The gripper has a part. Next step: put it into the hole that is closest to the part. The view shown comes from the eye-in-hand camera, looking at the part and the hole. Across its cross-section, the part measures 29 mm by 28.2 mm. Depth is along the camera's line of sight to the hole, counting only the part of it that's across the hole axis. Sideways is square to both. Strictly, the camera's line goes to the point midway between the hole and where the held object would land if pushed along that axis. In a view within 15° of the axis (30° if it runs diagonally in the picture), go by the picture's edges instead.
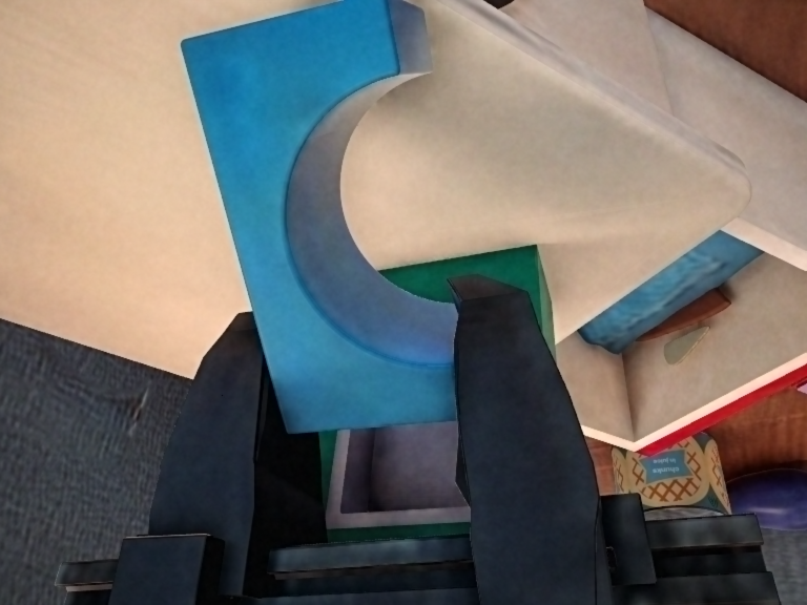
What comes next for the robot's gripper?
Swing the part's rear end 19° left and 28° to the near side, pivoting on its leading end. Move the part 1.1 mm left and 2.9 mm to the far side. Then slide it straight in.
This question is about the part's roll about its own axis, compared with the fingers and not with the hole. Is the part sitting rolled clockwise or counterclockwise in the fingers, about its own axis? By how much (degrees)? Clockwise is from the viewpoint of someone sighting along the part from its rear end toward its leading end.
0°
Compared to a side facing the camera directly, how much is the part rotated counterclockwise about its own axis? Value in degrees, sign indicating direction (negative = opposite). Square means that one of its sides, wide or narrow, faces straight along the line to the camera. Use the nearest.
-18
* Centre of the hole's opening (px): (417, 439)
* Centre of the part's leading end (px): (391, 388)
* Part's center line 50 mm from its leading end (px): (326, 89)
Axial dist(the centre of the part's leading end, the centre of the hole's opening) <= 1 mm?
No
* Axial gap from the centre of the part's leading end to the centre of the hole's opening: 22.2 mm
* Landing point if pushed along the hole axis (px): (428, 446)
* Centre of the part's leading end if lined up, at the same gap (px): (379, 381)
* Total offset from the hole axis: 3.1 mm
